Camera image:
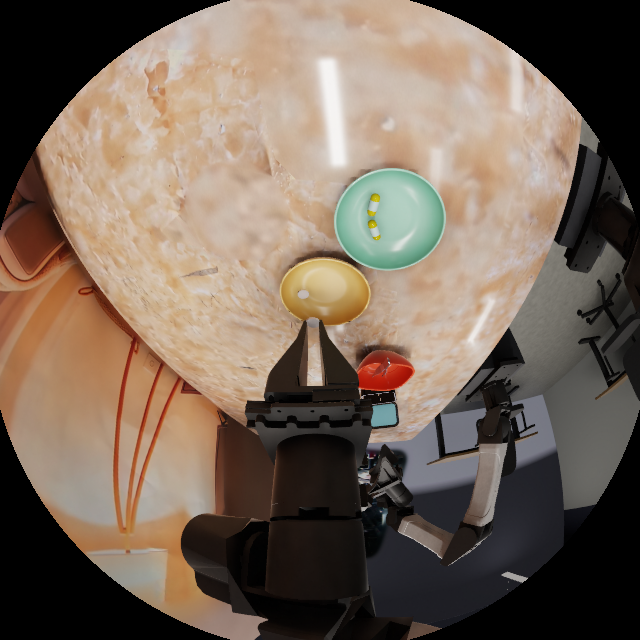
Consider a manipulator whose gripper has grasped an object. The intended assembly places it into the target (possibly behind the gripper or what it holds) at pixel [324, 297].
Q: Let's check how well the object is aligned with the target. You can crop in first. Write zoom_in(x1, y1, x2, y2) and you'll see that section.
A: zoom_in(170, 170, 370, 370)
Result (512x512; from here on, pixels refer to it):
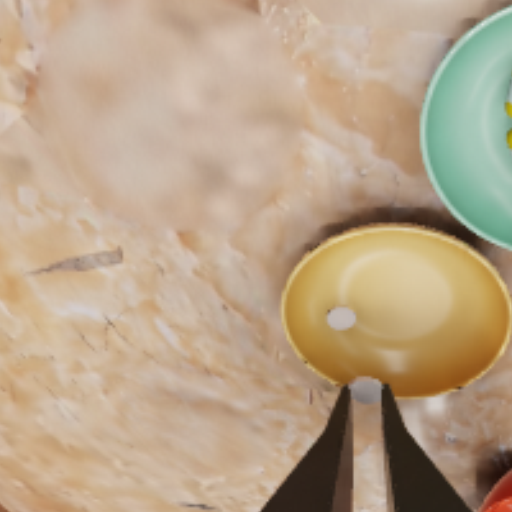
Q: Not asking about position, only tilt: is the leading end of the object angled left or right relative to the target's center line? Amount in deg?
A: Unclear from this view: somewhere between 3° left and 26° right. I'd look again from closer, or from another side.
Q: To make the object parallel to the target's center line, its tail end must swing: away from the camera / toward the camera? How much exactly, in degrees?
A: Unclear from this view: somewhere between 27° toward and 2° away. A closer look or another angle would help.
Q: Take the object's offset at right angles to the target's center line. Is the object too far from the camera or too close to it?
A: Too close to the camera, by 10.7 mm.
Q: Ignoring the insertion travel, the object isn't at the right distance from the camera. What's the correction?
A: Move it farther from the camera.
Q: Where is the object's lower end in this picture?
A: (366, 385)
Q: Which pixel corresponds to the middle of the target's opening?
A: (395, 325)
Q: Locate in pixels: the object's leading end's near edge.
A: (367, 373)
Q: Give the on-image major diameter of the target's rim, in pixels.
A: 224 px
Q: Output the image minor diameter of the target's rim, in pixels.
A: 165 px
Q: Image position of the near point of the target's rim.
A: (406, 232)
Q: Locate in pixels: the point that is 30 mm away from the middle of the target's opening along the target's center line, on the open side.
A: (392, 378)
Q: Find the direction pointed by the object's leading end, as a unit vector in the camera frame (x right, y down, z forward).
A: [0.08, -0.77, 0.63]
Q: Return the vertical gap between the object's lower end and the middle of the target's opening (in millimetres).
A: 43.7 mm
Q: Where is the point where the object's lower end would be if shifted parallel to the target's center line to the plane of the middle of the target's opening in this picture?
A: (375, 304)
